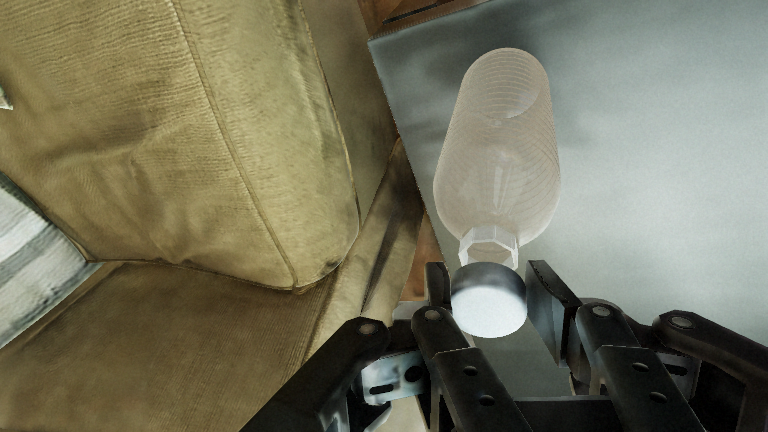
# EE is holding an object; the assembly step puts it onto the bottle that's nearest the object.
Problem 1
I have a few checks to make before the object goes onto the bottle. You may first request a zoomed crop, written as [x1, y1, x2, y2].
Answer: [410, 210, 530, 330]
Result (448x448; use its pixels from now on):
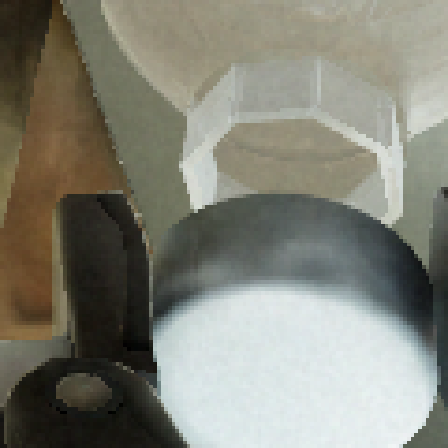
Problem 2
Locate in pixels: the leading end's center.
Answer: (284, 294)
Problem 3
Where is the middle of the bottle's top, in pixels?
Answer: (290, 189)
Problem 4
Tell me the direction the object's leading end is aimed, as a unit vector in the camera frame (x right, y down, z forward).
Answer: [0.22, -0.59, 0.78]
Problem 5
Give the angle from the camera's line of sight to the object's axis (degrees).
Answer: 45.6°
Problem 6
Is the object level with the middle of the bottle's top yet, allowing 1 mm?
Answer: No
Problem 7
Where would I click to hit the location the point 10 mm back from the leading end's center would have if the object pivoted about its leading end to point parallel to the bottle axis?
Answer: (279, 366)
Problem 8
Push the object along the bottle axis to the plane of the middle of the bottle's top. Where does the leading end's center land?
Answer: (291, 208)
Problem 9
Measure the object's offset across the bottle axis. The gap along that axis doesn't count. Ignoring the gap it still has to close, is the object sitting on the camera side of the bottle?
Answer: No
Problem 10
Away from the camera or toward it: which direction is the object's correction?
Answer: Toward the camera.
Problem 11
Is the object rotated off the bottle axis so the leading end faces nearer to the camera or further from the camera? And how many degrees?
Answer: Further, 0.9°
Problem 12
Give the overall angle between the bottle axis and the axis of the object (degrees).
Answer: 1.3°
